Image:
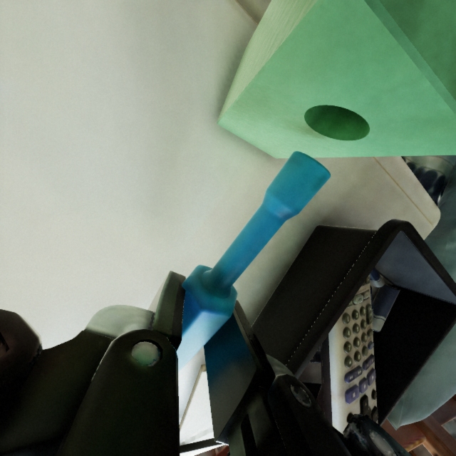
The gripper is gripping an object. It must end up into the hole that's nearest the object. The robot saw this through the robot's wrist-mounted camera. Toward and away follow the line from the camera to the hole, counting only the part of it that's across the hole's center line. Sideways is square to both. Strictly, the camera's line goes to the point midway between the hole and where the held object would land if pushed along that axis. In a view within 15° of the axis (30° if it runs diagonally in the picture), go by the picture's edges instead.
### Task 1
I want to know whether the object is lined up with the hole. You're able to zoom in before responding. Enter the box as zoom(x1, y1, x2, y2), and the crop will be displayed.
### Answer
zoom(160, 80, 410, 330)
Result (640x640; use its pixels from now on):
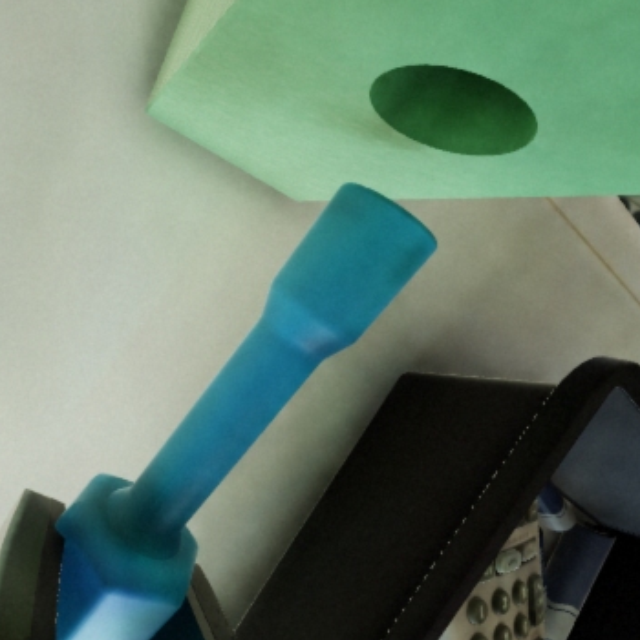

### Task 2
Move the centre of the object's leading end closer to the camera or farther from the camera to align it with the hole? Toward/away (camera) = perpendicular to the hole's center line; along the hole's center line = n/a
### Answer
Closer

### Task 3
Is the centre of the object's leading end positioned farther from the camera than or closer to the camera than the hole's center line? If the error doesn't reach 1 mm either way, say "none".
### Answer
Farther

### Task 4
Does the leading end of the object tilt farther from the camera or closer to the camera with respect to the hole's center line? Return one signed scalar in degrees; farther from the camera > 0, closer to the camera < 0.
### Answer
-3.4

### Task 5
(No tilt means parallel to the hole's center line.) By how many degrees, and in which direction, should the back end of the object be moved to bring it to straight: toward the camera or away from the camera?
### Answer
3.4°, toward the camera

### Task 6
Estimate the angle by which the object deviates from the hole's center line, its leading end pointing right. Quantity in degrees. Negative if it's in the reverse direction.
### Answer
11.0

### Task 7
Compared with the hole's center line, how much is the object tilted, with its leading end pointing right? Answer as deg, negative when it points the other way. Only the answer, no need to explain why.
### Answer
11.0

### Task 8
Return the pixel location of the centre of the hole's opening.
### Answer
(446, 115)

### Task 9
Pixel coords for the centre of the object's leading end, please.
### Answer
(390, 213)

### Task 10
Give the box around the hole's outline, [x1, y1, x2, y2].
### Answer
[369, 64, 537, 155]

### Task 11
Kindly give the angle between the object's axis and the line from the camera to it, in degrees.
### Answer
79.4

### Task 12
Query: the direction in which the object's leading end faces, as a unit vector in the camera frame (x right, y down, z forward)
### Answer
[0.55, -0.76, -0.33]

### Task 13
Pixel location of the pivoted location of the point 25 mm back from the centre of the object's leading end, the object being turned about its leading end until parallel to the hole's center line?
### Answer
(280, 412)
